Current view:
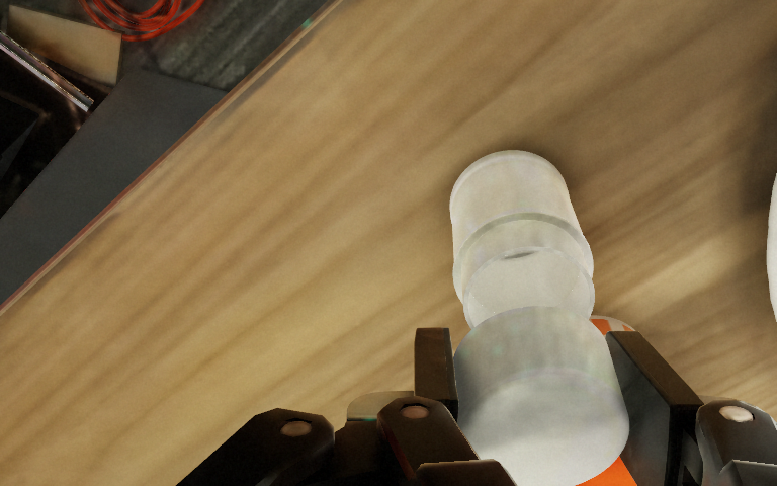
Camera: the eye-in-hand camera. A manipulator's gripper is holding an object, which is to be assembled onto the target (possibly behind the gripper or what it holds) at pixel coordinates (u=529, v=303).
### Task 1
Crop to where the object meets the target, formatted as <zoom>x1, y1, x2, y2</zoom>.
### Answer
<zoom>420, 140, 750, 470</zoom>
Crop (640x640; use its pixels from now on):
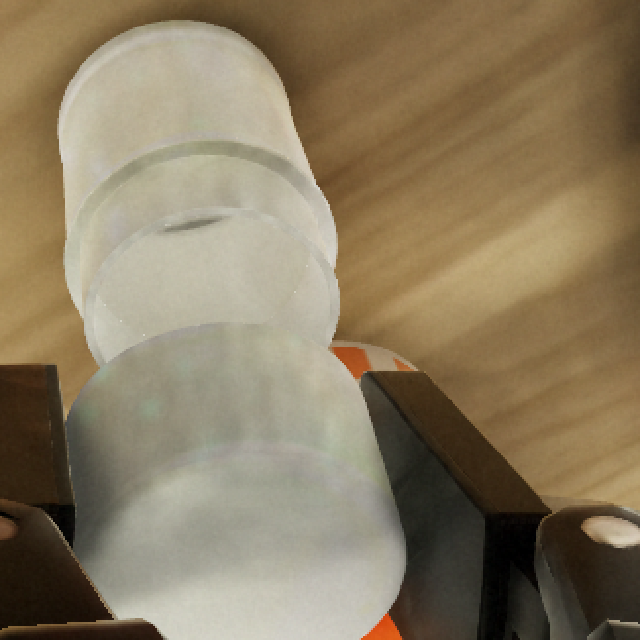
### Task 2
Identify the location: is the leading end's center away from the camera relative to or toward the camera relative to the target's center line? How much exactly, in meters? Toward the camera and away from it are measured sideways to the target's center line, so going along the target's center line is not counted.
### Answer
0.0023 m away
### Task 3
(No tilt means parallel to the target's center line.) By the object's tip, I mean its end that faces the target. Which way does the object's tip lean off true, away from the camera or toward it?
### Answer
Toward
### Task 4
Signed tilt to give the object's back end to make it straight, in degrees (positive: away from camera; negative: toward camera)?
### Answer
-4°
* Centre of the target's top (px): (212, 317)
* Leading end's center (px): (213, 438)
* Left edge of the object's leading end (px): (63, 465)
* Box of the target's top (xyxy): [84, 208, 339, 416]
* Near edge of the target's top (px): (190, 211)
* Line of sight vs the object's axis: 45°
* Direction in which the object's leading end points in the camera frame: [0.00, -0.58, 0.81]
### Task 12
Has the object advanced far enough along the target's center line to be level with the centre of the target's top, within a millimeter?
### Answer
No
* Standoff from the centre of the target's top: 0.0181 m
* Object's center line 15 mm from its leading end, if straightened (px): (233, 538)
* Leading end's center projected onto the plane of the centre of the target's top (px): (193, 336)
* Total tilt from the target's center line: 4°
